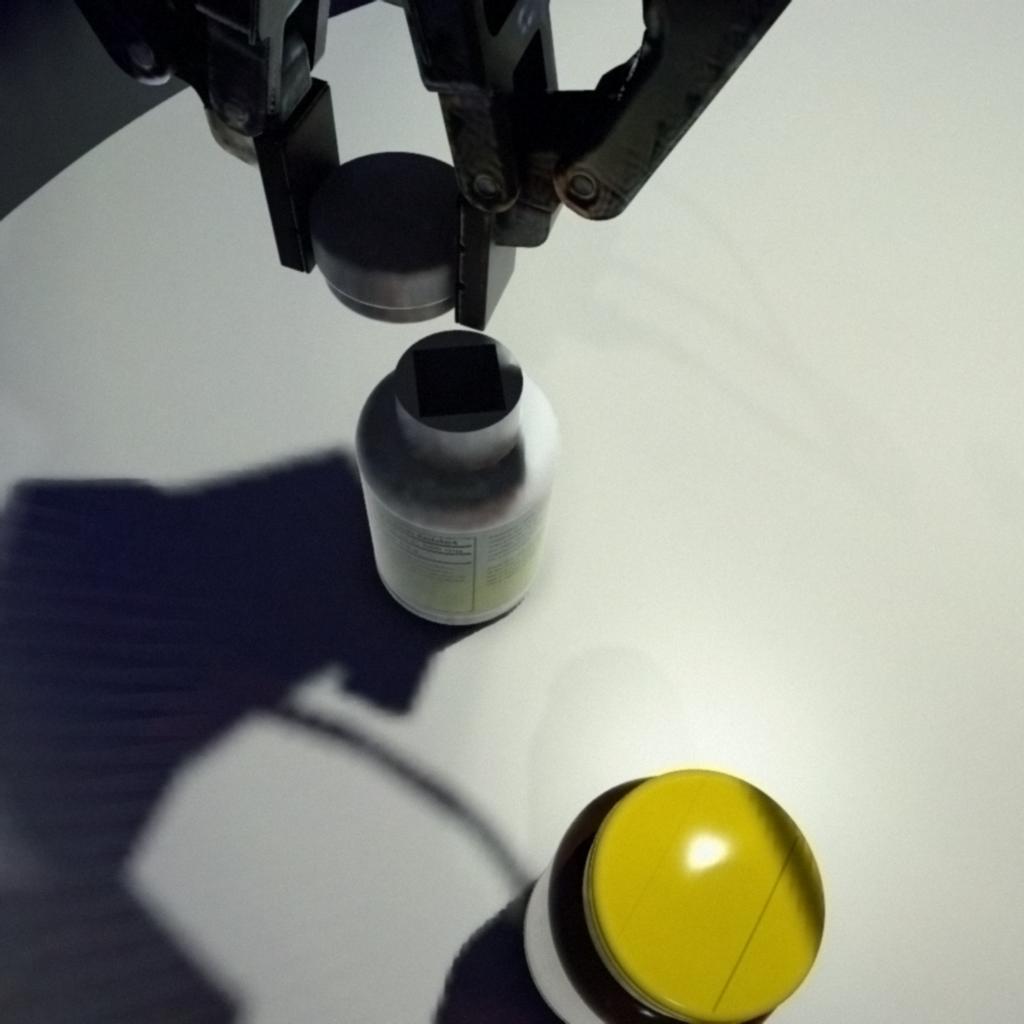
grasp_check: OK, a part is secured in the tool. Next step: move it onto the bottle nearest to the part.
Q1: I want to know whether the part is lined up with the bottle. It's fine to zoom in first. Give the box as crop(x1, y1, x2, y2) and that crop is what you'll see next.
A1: crop(170, 140, 540, 510)
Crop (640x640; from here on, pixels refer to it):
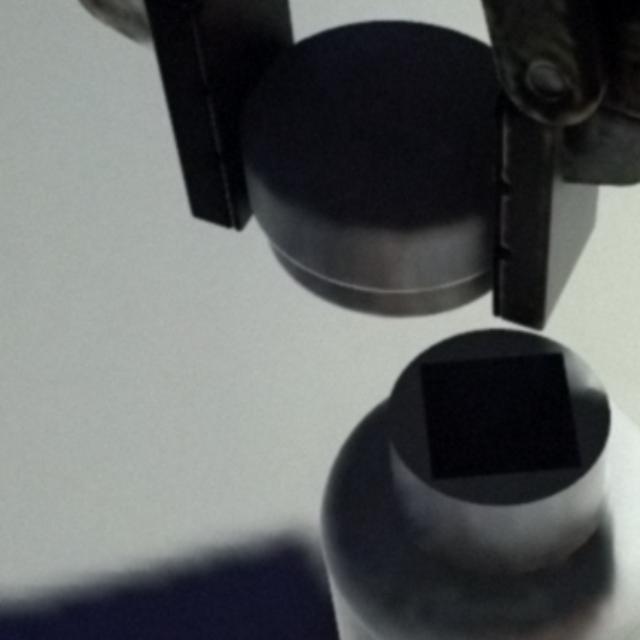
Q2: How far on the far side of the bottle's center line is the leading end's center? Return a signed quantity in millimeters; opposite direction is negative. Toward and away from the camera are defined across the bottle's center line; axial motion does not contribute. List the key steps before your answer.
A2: Leading end at (398, 217), bottle at (499, 414)
Gap along the axis ≈ 19.1 mm
Pushed straight on, it lands at (406, 312)
Its miss has a component of 103.8 px farther from the camera
Scale that way ≈ 5.35 px/mm
Offset = 103.8 / 5.35 = 19.4 mm
=> 19.4
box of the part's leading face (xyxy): [264, 125, 530, 318]
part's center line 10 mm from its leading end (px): (396, 161)
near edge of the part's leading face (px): (401, 318)
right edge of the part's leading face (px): (530, 217)
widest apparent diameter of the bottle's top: 224 px
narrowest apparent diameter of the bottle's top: 177 px
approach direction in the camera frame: [-0.05, 0.50, 0.87]
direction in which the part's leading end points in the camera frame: [-0.07, 0.50, 0.86]
